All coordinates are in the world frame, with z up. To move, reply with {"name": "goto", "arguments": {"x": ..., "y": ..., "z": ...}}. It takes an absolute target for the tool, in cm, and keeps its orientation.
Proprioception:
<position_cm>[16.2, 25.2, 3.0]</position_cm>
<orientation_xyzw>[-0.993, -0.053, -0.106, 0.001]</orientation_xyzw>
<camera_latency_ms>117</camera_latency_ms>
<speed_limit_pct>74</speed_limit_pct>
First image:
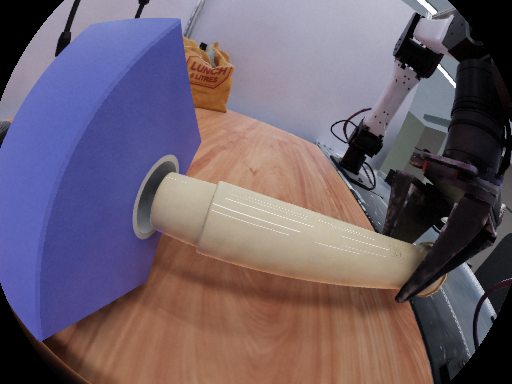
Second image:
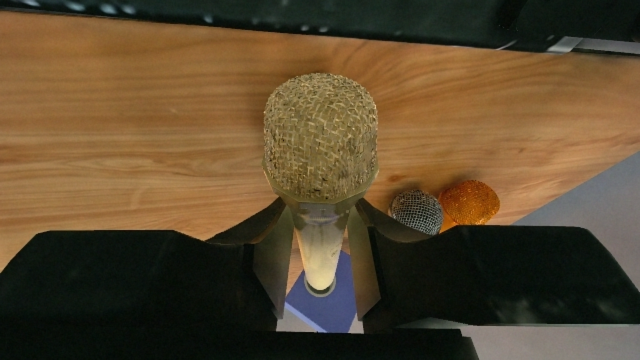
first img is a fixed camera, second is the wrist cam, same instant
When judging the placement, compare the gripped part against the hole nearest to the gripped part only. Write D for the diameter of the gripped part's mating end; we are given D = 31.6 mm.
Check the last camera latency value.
117 ms
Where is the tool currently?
[16.2, 25.2, 3.0]
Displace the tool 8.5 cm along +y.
{"name": "goto", "arguments": {"x": 16.2, "y": 33.7, "z": 3.0}}
